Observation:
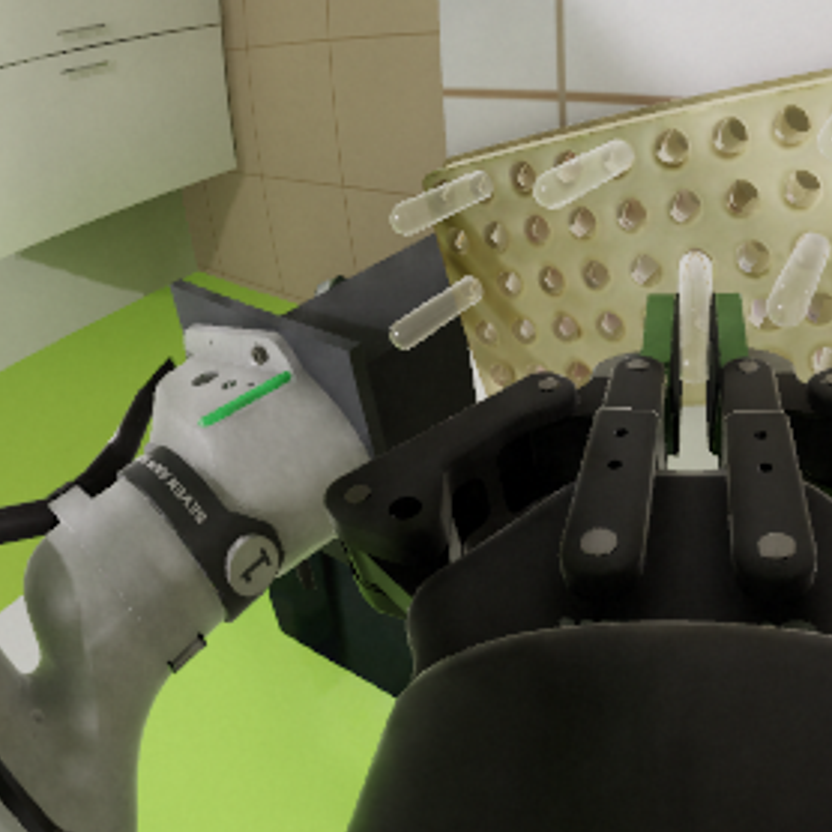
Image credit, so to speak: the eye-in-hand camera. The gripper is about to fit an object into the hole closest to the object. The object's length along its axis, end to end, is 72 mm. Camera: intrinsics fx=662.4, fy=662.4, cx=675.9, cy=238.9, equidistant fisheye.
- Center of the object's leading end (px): [695, 266]
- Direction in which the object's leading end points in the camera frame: [0.03, -0.34, 0.94]
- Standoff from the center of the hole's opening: 0.0027 m
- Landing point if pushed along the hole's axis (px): [697, 263]
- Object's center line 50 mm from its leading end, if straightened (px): [640, 329]
